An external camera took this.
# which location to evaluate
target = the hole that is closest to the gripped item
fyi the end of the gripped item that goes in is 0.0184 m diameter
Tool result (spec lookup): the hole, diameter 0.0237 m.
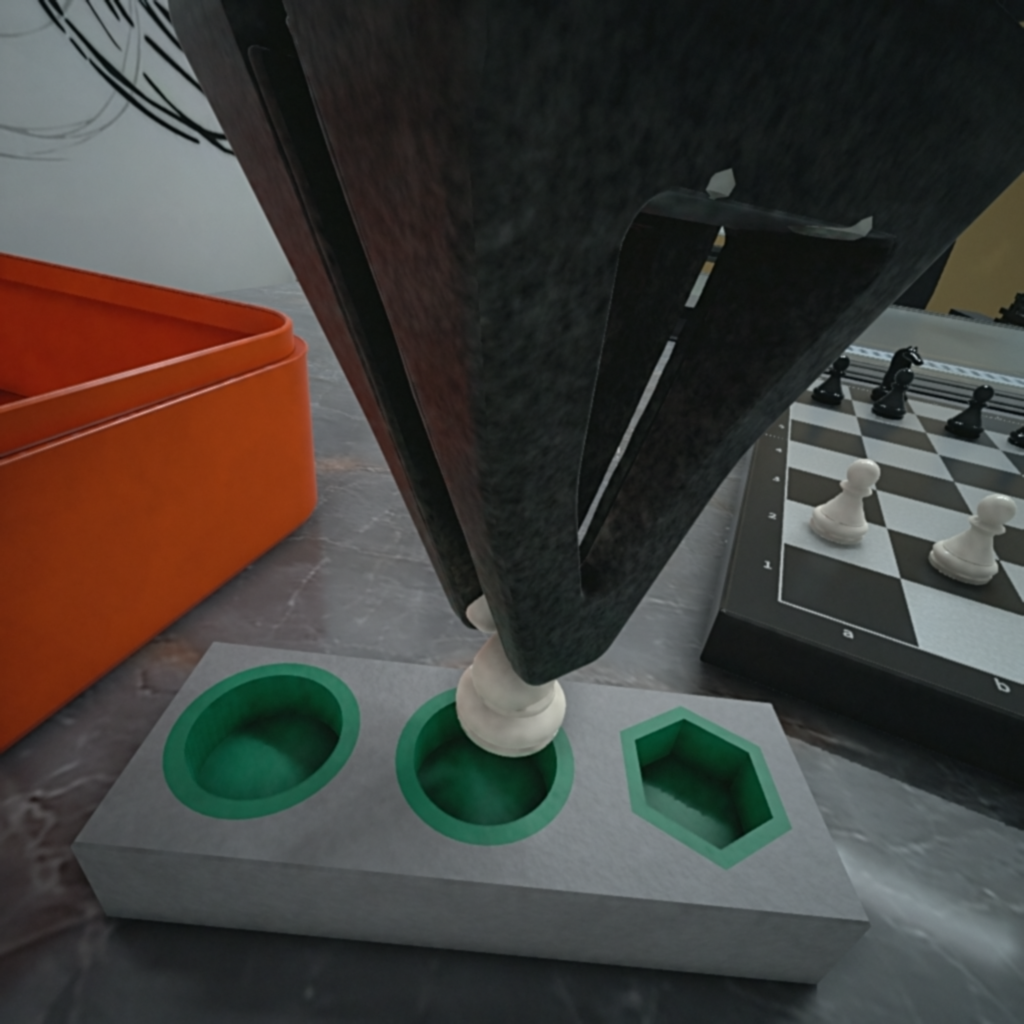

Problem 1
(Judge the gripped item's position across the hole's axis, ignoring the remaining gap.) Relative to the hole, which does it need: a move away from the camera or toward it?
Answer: toward
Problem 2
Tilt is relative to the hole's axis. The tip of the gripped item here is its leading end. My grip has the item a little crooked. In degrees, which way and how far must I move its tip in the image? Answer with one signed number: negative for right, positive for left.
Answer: -3°
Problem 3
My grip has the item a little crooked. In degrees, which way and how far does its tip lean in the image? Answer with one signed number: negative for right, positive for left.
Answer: 3°
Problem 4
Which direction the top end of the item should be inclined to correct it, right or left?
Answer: It should be inclined to the left.
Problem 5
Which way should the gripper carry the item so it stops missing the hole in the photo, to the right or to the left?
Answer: It should carry it to the left.
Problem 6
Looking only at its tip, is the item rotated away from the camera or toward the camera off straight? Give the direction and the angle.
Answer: Toward the camera, 3°
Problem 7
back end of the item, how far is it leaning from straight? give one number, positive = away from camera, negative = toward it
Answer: +3°
